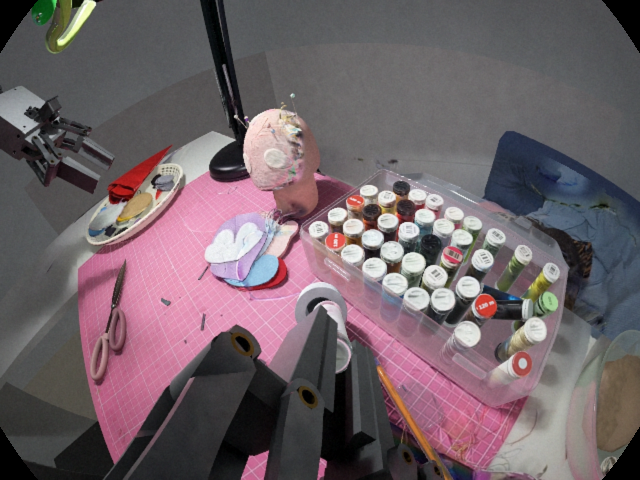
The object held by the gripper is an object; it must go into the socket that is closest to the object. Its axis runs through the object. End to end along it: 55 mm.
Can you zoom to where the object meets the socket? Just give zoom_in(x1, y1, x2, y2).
zoom_in(280, 250, 380, 350)
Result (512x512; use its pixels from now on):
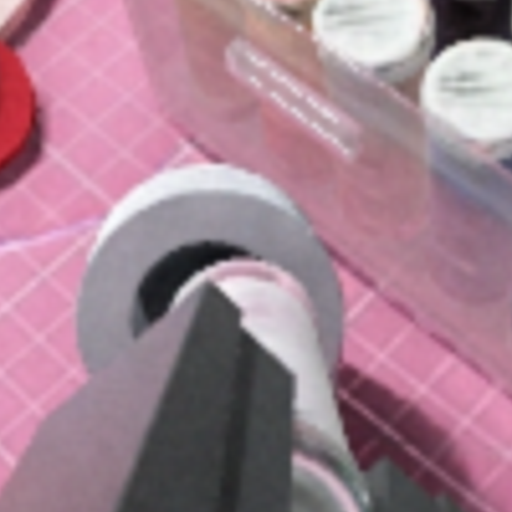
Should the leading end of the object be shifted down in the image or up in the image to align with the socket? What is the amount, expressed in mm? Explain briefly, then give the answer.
Leading end at (242, 333), socket at (210, 322)
Gap along the axis ≈ 8.3 mm
Pushed straight in, it lands at (239, 318)
Its miss has a component of 3.8 px up in the image
Scale that way ≈ 7.28 px/mm
Offset = 3.8 / 7.28 = 0.5 mm
So: Down, 0.5 mm
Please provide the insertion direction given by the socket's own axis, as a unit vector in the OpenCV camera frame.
[-0.01, 0.05, 1.00]
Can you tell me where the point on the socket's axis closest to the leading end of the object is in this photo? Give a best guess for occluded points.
(211, 337)
